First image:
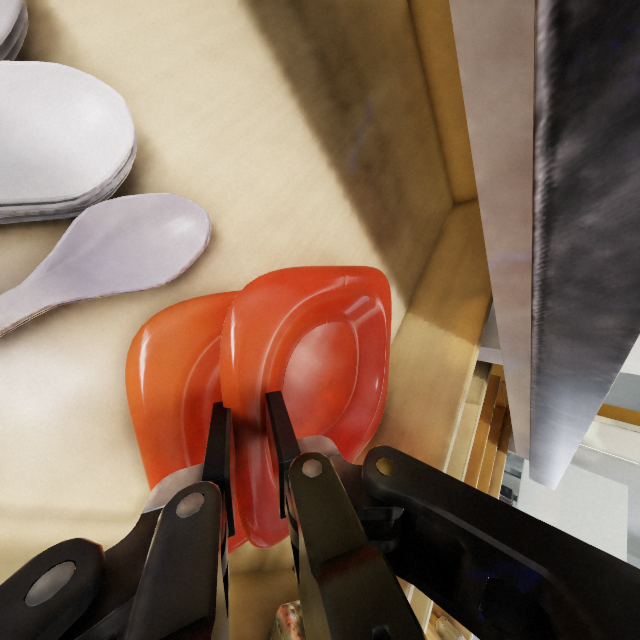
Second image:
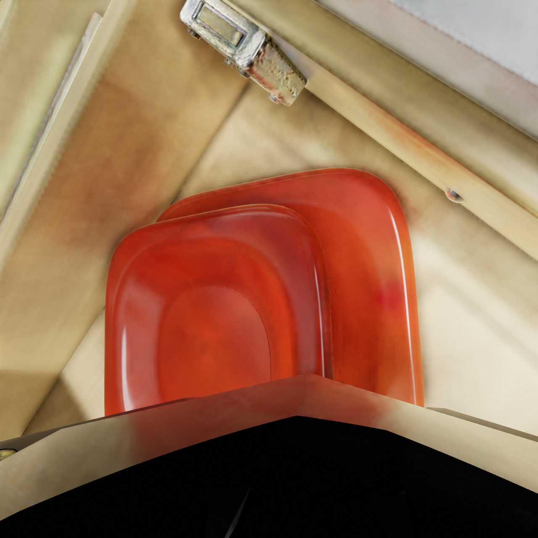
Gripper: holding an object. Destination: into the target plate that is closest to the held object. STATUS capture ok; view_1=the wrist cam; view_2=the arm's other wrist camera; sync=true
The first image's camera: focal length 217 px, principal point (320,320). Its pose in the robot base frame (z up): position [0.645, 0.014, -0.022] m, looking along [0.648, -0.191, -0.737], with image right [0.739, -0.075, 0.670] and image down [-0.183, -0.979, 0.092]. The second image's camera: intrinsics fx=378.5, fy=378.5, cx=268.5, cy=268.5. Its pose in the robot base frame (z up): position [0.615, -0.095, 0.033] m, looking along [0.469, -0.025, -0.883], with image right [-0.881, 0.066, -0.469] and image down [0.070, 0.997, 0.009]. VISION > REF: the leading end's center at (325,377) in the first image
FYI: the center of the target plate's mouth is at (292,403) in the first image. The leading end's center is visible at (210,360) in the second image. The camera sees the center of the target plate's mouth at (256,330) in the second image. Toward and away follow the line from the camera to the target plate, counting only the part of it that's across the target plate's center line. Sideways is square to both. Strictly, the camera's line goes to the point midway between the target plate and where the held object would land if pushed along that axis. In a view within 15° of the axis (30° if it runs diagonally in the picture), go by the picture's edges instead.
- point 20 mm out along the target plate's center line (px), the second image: (235,336)
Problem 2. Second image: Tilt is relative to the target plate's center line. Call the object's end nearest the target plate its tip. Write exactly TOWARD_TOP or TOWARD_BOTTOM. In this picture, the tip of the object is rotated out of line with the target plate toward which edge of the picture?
TOWARD_BOTTOM
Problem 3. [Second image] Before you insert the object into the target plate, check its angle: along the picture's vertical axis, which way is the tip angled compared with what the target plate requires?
Down
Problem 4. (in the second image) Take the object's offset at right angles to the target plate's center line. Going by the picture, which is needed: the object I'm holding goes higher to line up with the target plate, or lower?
higher
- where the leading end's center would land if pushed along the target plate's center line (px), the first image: (314,372)
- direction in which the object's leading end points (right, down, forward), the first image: [-0.76, -0.13, 0.64]
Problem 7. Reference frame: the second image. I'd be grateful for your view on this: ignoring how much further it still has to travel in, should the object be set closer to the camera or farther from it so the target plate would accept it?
closer
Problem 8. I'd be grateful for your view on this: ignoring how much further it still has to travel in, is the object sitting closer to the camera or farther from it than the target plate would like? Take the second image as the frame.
farther
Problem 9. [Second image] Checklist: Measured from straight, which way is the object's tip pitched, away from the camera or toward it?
The tip is pitched 5° toward the camera.
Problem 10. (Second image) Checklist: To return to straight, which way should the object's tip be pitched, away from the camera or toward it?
The tip should be pitched 5° away from the camera.
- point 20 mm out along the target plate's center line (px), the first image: (310,415)
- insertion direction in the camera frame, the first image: [-0.67, -0.09, 0.74]
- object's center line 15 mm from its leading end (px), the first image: (343,384)
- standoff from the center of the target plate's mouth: 11.9 mm
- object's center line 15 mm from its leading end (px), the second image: (189,365)
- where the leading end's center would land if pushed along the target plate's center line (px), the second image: (223,356)
